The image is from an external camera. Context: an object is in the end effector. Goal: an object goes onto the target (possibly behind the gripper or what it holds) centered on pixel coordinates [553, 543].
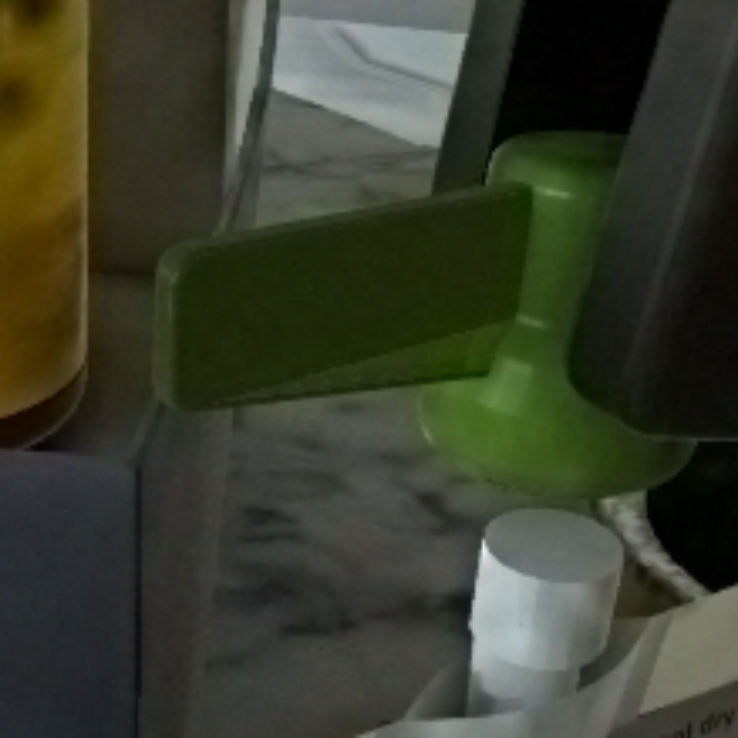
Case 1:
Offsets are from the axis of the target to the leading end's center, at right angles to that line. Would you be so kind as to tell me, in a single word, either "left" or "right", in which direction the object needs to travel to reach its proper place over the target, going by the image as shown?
right
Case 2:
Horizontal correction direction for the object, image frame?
right
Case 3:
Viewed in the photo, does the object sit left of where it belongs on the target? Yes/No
Yes
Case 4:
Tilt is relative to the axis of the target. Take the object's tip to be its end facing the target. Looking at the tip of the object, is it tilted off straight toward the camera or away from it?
Toward
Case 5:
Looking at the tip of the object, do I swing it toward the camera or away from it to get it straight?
Away
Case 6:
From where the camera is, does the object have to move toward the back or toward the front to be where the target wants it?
back
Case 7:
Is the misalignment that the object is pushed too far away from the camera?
No
